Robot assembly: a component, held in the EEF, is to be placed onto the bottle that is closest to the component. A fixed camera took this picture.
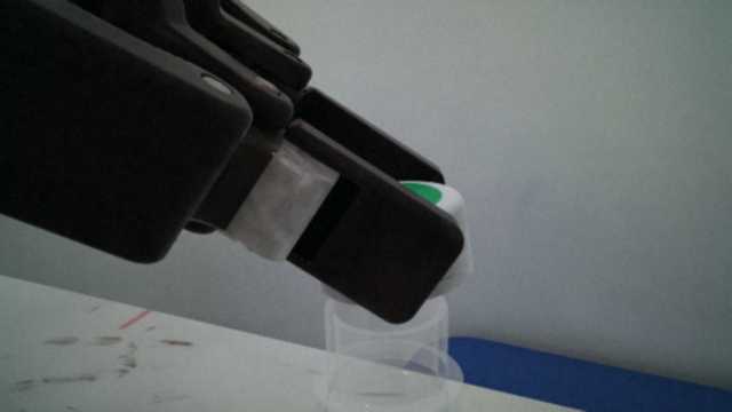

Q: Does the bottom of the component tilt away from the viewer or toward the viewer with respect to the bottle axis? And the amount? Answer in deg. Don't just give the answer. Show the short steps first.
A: If it were straight, the component would be seen about 65° from end-on
It's seen about 68° from end-on
Its back end leans 68 - 65 = 3° away from the viewer, so its bottom points toward the viewer
Answer: Toward, 3 degrees

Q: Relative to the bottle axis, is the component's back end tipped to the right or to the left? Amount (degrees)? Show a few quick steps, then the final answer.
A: Bottom at (395, 274)
10 mm back along its center line: (390, 229)
If it were straight, that would be at (394, 230)
The difference has a component of 4.6 px to the left
At about 4.82 px/mm, that's 4.6 / 4.82 = 1.0 mm
Its back end leans asin(1.0 / 10) = 6° that way, so its bottom points to the right
Answer: Left, 6 degrees

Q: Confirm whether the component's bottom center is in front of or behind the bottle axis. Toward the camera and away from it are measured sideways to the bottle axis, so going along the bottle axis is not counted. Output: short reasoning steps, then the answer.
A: Bottom at (395, 274), bottle at (386, 305)
Gap along the axis ≈ 4.2 mm
Pushed straight on, it lands at (395, 291)
Its miss has a component of 13.2 px away from the viewer
Scale that way ≈ 2.13 px/mm
Offset = 13.2 / 2.13 = 6.2 mm
Answer: Behind
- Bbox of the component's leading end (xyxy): [318, 246, 472, 307]
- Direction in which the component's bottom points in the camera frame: [0.12, 0.95, 0.29]
